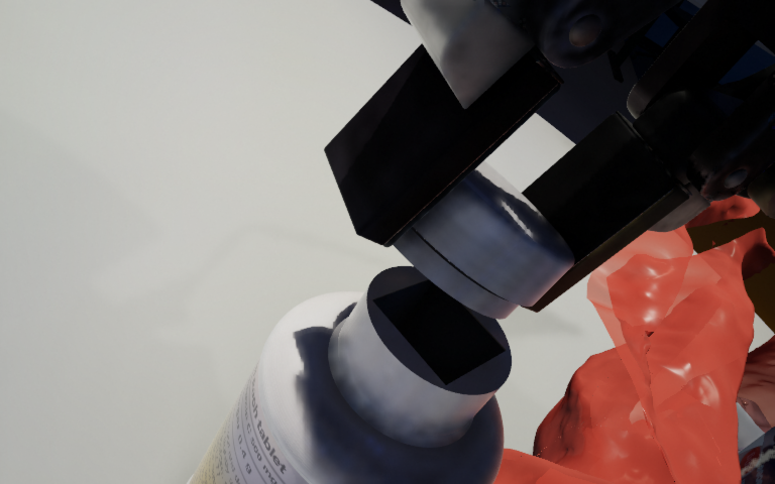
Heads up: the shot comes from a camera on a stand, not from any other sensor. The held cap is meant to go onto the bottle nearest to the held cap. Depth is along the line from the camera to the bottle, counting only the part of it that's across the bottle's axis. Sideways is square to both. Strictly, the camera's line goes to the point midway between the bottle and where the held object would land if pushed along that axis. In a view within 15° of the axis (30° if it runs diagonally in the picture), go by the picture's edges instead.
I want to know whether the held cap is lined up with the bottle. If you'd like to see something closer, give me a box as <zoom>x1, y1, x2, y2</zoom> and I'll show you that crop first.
<zoom>170, 94, 560, 484</zoom>
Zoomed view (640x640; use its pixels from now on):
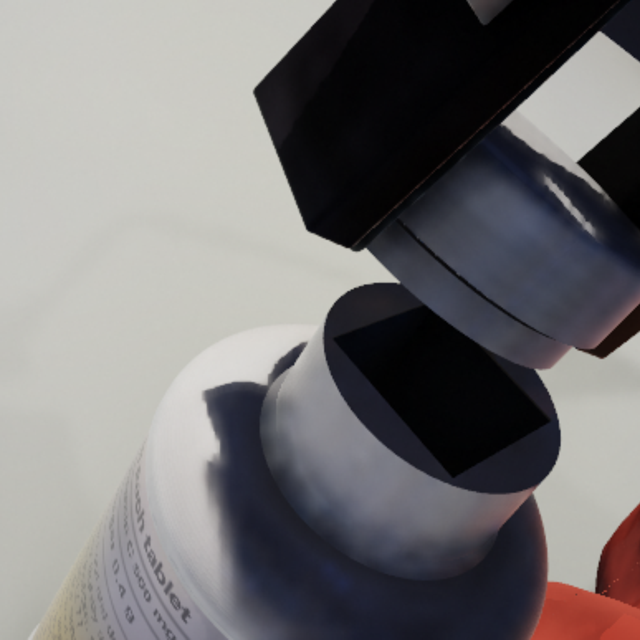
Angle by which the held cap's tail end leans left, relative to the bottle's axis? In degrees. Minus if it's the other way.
-6.5
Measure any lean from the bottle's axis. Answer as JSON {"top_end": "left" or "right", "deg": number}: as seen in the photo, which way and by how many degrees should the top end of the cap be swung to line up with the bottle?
{"top_end": "left", "deg": 6.5}
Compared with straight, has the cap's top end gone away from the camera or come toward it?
Away
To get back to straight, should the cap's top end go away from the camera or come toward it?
Toward
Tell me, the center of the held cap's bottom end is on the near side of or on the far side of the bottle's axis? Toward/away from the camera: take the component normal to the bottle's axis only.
Far side
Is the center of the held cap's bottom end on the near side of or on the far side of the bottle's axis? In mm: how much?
2.0 mm to the far side
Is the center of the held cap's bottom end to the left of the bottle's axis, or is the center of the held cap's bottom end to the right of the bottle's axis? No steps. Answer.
Left
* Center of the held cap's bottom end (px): [437, 252]
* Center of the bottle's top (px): [445, 380]
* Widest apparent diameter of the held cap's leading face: 321 px
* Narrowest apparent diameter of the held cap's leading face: 83 px
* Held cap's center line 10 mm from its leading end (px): [496, 188]
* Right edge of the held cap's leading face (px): [557, 360]
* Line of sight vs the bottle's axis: 53.8°
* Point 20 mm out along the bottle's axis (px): [536, 261]
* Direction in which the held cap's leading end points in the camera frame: [-0.63, 0.72, 0.30]
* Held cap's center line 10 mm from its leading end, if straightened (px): [482, 187]
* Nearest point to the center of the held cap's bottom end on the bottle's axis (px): [499, 309]
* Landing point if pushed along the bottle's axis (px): [387, 325]
